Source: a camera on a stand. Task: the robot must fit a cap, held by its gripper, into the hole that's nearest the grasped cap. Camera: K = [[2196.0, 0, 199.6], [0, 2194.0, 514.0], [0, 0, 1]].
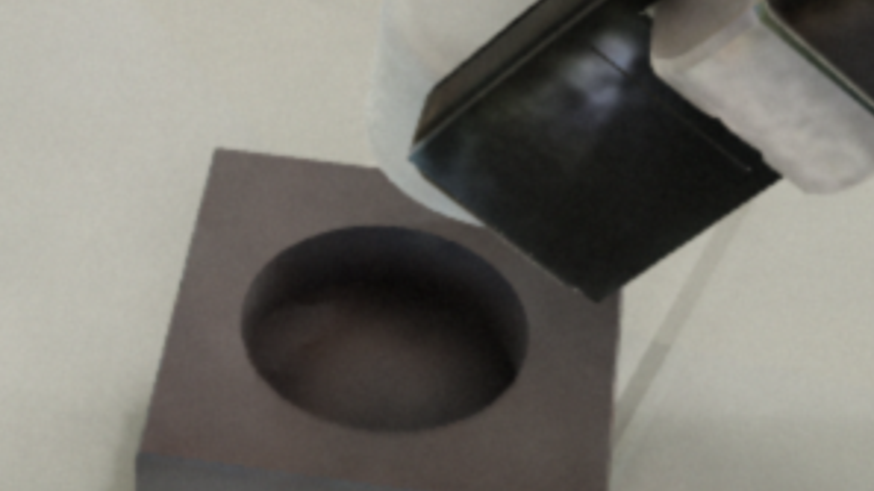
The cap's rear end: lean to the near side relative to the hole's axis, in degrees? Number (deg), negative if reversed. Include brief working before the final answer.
Bottom at [510, 133]
10 mm back along its center line: [526, 41]
If it were straight, that would be at [524, 42]
The difference has a component of 1.3 px to the far side
At about 7.44 px/mm, that's 1.3 / 7.44 = 0.2 mm
Its rear end leans asin(0.2 / 10) = 1° that way, so its bottom points to the near side
Answer: -1
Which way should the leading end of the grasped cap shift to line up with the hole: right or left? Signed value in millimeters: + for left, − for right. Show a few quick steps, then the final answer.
Bottom at [510, 133], hole at [384, 324]
Gap along the axis ≈ 19.9 mm
Pushed straight in, it lands at [484, 295]
Its miss has a component of 95.6 px right
Scale that way ≈ 10.66 px/mm
Offset = 95.6 / 10.66 = 9.0 mm
Answer: 9.0
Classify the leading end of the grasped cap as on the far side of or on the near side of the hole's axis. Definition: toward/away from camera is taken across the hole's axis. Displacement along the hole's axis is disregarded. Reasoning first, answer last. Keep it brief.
Bottom at [510, 133], hole at [384, 324]
Gap along the axis ≈ 19.9 mm
Pushed straight in, it lands at [484, 295]
Its miss has a component of 41.7 px to the far side
Scale that way ≈ 7.5 px/mm
Offset = 41.7 / 7.5 = 5.6 mm
Answer: Far side
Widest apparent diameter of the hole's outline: 289 px
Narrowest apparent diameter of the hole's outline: 204 px
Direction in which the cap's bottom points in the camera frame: [-0.03, 0.65, 0.76]
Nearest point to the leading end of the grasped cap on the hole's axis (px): [402, 163]
